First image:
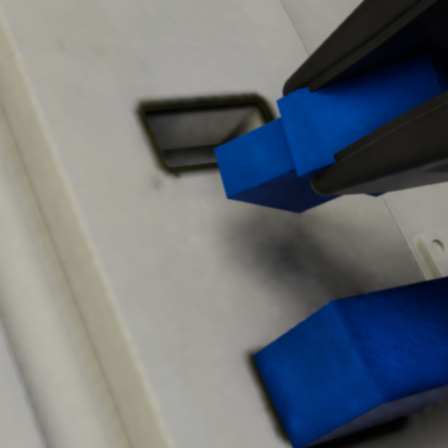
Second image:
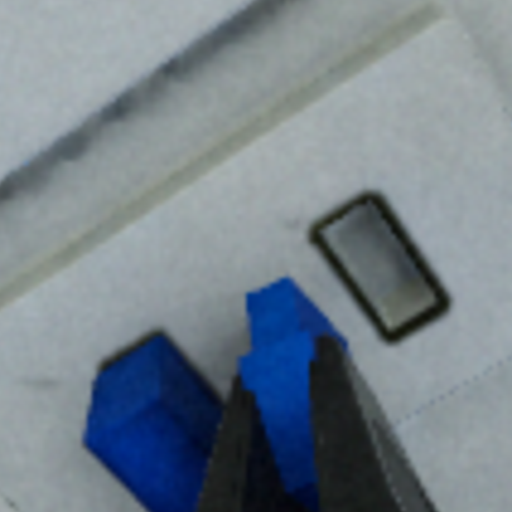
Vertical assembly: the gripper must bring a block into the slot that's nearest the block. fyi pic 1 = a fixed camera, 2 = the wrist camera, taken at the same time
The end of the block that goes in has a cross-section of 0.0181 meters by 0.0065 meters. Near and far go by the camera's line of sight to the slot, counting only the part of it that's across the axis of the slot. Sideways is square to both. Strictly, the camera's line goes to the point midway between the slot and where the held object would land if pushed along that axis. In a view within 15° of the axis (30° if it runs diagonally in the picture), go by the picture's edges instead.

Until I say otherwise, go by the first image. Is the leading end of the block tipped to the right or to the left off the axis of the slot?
Left
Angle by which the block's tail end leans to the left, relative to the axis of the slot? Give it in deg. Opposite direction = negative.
-18
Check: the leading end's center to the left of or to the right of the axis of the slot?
Right
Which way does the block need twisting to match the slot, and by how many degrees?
Counterclockwise, 3°
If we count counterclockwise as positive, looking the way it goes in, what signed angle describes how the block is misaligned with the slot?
-3°
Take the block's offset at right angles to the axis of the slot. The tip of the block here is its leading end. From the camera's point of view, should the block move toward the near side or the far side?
Toward the far side.
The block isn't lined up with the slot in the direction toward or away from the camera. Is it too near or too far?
Too near
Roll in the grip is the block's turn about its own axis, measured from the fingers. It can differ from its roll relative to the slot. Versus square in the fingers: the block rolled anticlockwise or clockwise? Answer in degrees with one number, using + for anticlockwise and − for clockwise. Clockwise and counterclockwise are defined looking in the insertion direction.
-1
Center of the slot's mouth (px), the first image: (216, 132)
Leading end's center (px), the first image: (258, 182)
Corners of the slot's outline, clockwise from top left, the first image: (143, 111), (260, 101), (285, 153), (168, 167)
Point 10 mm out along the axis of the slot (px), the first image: (256, 89)
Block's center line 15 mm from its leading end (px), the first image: (368, 133)
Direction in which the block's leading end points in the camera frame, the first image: [-0.74, 0.35, 0.58]
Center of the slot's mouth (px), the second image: (381, 270)
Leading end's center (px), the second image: (298, 318)
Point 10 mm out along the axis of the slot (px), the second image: (395, 304)
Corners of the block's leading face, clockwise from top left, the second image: (244, 294), (288, 274), (347, 340), (306, 358)
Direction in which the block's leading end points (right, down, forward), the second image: [-0.15, -0.74, 0.65]
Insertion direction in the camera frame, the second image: [-0.08, -0.43, 0.90]
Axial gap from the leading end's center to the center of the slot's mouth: 8 mm
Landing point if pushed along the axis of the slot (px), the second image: (292, 291)
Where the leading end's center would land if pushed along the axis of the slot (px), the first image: (224, 214)
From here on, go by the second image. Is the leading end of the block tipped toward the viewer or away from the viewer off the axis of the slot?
Toward
